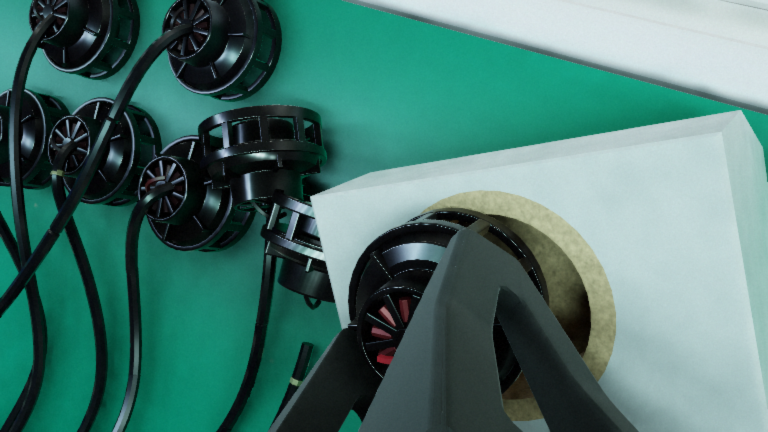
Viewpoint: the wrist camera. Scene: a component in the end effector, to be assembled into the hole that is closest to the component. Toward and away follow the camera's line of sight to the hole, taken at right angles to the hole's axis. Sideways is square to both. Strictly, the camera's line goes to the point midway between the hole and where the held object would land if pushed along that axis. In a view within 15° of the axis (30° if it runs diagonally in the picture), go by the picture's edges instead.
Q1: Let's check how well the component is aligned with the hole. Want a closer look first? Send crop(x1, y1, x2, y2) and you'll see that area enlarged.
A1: crop(250, 52, 630, 432)
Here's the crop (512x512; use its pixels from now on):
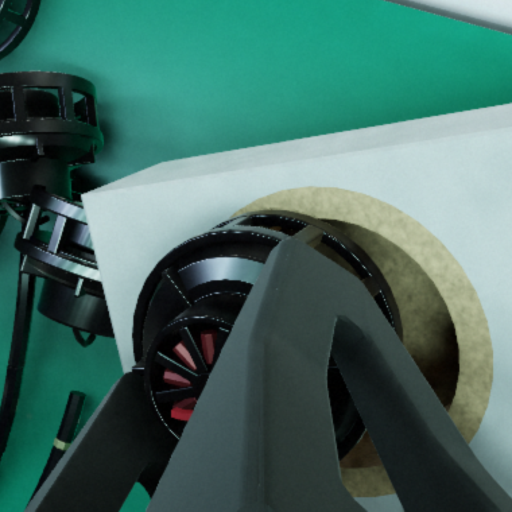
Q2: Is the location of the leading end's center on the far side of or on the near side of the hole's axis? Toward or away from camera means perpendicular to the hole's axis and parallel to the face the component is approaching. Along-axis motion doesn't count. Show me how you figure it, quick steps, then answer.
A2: Leading end at [284, 328], hole at [328, 345]
Gap along the axis ≈ 0.7 mm
Pushed straight in, it lands at [286, 327]
Its miss has a component of 20.2 px to the far side
Scale that way ≈ 5.57 px/mm
Offset = 20.2 / 5.57 = 3.6 mm
Answer: Far side
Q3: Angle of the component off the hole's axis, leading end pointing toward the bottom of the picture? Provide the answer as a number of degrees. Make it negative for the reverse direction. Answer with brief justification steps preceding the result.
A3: Leading end at [284, 328]
30 mm back along its center line: [197, 401]
If it were straight, that would be at [195, 399]
The difference has a component of 2.7 px toward the bottom of the picture
At about 7.53 px/mm, that's 2.7 / 7.53 = 0.4 mm
Its tail end leans asin(0.4 / 30) = 1° that way, so its leading end points toward the top of the picture
Answer: -1
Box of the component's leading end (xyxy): [176, 208, 404, 443]
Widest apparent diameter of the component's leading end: 249 px
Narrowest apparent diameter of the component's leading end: 212 px
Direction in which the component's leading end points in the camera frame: [0.46, -0.24, 0.85]
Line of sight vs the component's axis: 30 deg
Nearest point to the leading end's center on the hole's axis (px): [327, 347]
